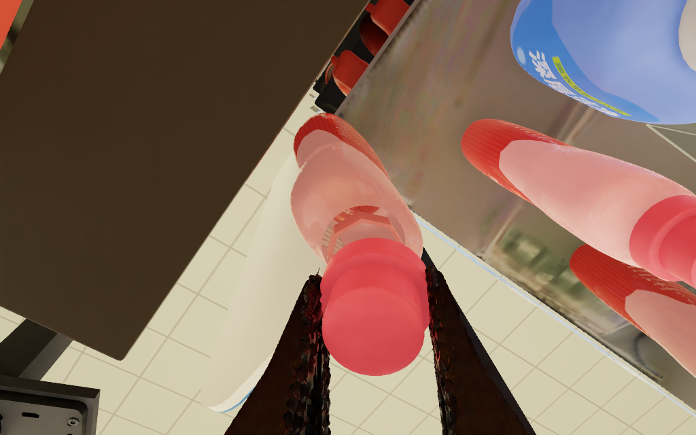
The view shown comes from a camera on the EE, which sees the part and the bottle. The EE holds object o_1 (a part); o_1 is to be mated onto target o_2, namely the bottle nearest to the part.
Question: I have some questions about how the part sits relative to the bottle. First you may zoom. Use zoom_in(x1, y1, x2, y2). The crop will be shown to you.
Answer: zoom_in(290, 130, 530, 370)
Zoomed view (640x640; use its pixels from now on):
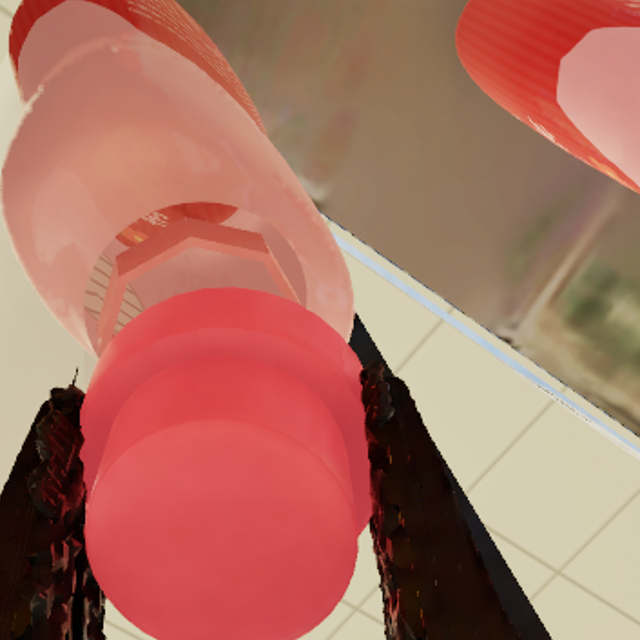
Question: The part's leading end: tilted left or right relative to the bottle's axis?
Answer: Right
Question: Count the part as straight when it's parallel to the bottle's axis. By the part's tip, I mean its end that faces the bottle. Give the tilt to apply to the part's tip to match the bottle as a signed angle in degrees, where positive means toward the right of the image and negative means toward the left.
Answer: -9°
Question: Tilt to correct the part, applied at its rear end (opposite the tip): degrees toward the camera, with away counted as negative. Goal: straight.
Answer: -8°
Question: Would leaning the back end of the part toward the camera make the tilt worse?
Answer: Yes
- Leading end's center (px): (228,425)
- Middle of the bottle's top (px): (203,332)
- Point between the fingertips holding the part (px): (224,400)
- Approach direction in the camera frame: [-0.09, -0.37, 0.92]
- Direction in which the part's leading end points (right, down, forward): [0.10, -0.28, 0.95]
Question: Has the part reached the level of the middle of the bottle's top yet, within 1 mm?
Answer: No
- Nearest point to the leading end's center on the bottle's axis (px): (230,426)
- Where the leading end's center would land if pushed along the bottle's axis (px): (202,331)
